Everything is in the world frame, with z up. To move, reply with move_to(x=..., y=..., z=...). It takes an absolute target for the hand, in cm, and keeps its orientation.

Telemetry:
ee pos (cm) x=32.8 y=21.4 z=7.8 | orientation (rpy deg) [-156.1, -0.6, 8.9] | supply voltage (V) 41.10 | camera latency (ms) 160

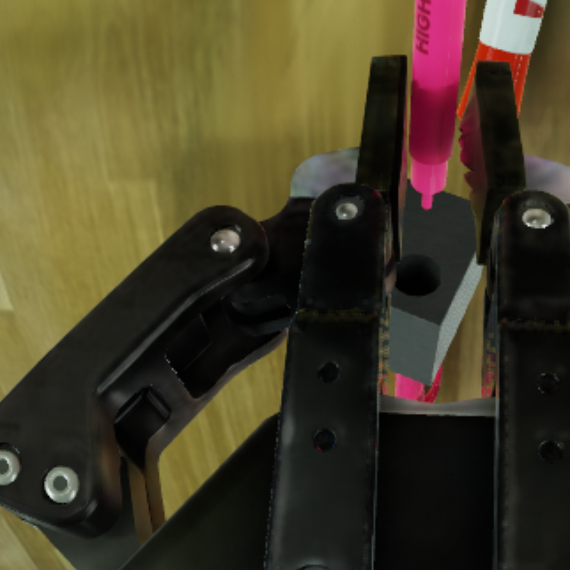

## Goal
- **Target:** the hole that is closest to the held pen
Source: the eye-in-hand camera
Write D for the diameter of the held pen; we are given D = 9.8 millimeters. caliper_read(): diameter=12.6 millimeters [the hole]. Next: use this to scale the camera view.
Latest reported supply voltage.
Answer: 41.10 V
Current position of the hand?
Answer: x=32.8 y=21.4 z=7.8
